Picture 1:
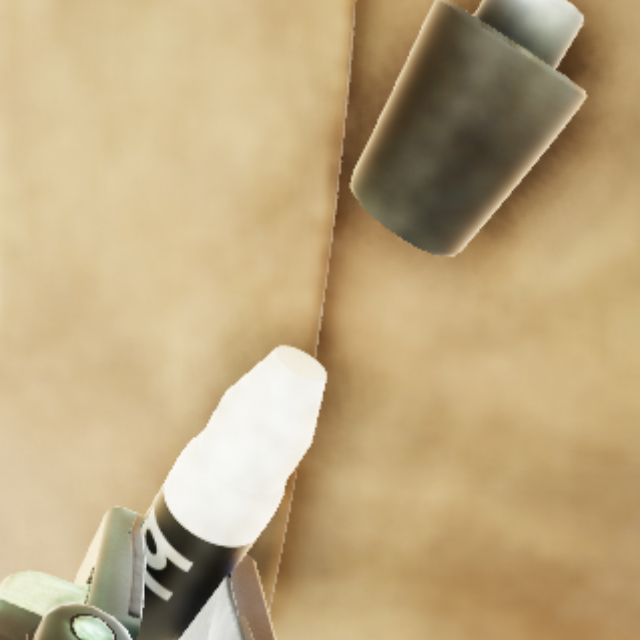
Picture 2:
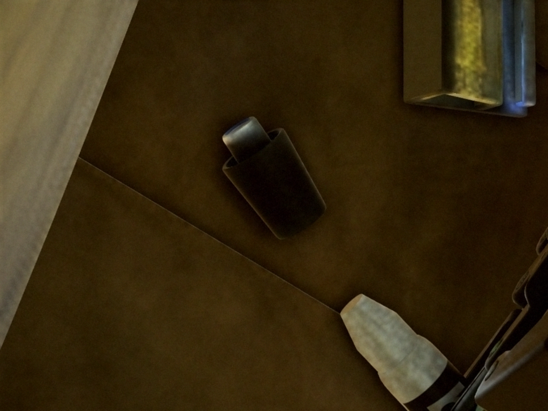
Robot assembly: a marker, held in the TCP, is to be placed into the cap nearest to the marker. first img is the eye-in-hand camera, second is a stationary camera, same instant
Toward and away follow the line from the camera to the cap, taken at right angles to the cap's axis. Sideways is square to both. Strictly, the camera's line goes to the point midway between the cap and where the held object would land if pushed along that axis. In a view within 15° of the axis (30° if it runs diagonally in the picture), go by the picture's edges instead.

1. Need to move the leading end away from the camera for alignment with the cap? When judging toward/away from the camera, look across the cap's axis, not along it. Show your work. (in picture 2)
Picture 2: leading end at [351, 304], cap at [301, 221]
Picture 1: leading end at [301, 363], cap at [406, 213]
Let g be the gap along the axis, d the offset away from picture 2's camera, and s the offset to the right in picture 2
s ≈ -1.4 mm
In picture 2 it looks 25.6 mm out along the axis: 0.97 g - 0.23 d = 25.6
In picture 1 it looks -0.3 mm across the axis (right is positive): 0.6 d + 0.8 s = -0.3
Solving: g = 26.7 mm, d = 1.4 mm
=> No
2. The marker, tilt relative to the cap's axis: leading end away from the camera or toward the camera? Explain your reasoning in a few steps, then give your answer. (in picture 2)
Leading end at [351, 304]
30 mm back along its center line: [426, 384]
If it were straight, that would be at [410, 392]
The difference has a component of 3.8 px toward the camera
At about 1.37 px/mm, that's 3.8 / 1.37 = 2.8 mm
Its rear end leans asin(2.8 / 30) = 5° that way, so its leading end points away from the camera
=> Away
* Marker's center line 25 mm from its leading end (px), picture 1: [223, 489]
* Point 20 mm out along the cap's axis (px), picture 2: [343, 282]
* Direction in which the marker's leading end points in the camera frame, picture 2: [-0.68, -0.72, -0.12]
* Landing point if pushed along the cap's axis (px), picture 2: [296, 223]
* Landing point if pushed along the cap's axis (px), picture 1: [406, 208]
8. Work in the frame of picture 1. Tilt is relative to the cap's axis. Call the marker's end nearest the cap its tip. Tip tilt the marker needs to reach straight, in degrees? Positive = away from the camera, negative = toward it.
-10°
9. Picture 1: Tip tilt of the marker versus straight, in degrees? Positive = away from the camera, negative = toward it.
+10°
